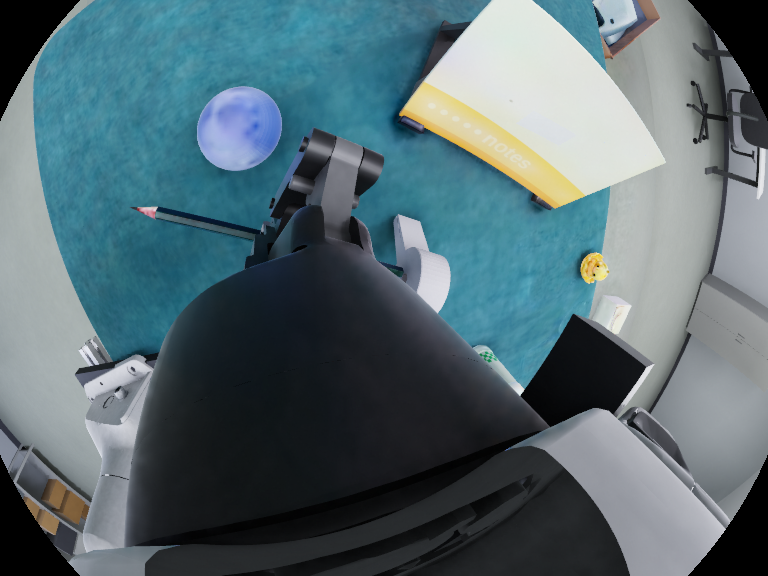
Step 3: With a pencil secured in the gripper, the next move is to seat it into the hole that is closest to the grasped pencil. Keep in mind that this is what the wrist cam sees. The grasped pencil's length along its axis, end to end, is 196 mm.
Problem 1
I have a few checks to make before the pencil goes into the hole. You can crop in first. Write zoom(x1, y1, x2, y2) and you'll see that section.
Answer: zoom(340, 230, 440, 330)
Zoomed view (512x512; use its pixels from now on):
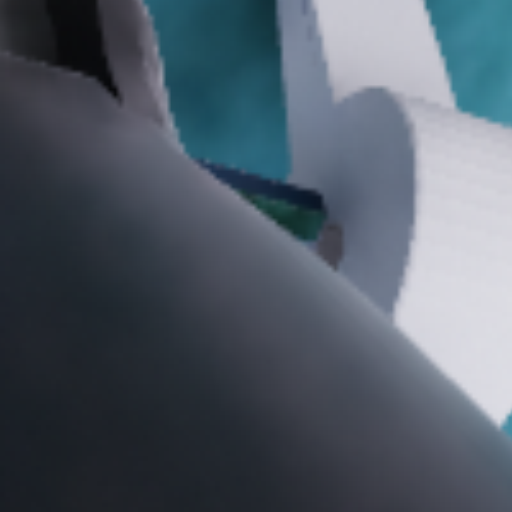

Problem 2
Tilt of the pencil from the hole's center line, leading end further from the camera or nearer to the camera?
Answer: Further

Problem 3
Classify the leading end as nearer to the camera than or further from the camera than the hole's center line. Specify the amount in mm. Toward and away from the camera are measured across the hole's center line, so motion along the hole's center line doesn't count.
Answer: 3 mm further

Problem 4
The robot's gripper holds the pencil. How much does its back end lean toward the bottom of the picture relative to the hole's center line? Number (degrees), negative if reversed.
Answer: 0.0
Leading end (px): (311,218)
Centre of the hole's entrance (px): (327,256)
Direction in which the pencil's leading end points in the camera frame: [0.84, 0.19, 0.50]
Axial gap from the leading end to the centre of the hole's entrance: 3 mm
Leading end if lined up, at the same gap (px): (310,251)
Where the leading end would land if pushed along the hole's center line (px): (329,223)
